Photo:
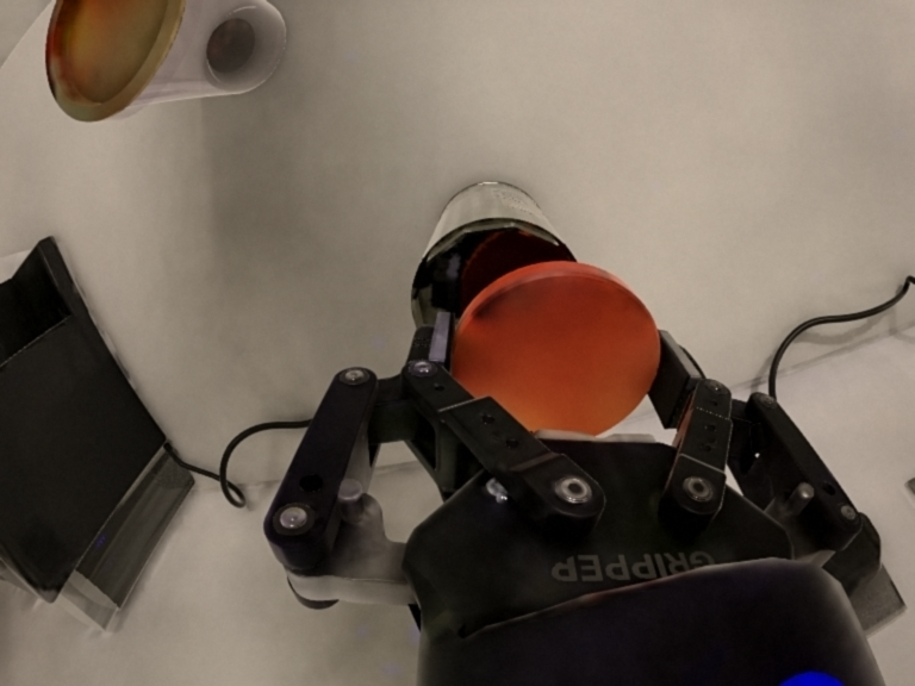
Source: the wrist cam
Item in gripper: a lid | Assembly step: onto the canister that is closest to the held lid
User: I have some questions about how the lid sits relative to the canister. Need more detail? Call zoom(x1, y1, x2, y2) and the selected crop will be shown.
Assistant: zoom(360, 130, 760, 530)
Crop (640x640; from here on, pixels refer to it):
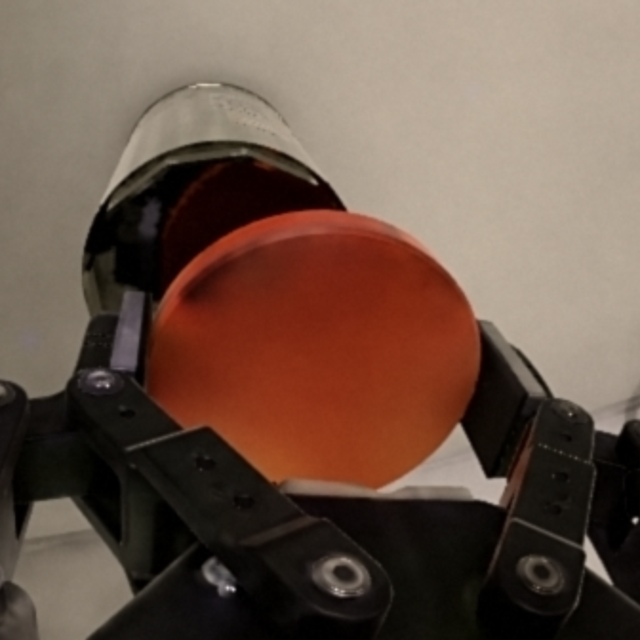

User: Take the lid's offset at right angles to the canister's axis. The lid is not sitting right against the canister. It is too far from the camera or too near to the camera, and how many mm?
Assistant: Too far from the camera, by 14 mm.

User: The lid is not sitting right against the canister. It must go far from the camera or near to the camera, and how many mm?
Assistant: Near to the camera, by 14 mm.

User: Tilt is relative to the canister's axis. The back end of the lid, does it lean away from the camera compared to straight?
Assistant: Yes

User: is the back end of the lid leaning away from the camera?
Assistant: yes
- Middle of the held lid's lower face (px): (310, 362)
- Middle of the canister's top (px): (224, 294)
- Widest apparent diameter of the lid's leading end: 322 px
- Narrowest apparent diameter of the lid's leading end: 265 px
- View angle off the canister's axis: 24 degrees
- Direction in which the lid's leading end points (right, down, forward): [0.05, -0.55, 0.84]
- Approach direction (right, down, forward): [0.05, -0.47, 0.88]
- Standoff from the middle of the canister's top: 16 mm
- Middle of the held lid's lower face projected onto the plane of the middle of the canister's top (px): (300, 330)
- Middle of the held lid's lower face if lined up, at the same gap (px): (227, 323)
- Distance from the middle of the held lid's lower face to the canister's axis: 22 mm
